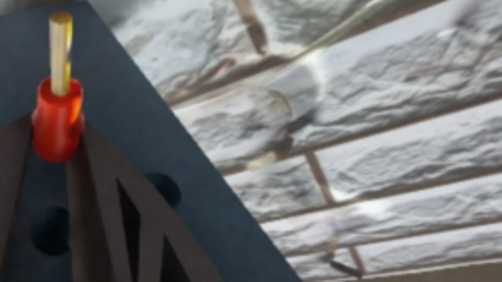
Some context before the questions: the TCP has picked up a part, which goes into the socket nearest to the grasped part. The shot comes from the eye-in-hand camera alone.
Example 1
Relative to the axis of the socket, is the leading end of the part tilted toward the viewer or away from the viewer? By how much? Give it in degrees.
0 degrees

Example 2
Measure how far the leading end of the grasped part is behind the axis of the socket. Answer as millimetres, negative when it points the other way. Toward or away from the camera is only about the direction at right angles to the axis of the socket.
9.9

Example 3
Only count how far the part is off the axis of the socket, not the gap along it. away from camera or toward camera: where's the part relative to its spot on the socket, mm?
away from camera, 9.9 mm
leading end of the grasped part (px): (56, 142)
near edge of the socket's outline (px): (52, 256)
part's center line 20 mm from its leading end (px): (61, 76)
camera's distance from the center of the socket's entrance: 9.2 cm
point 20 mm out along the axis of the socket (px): (55, 187)
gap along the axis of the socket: 21.5 mm
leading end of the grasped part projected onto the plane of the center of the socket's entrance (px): (54, 191)
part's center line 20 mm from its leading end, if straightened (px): (59, 75)
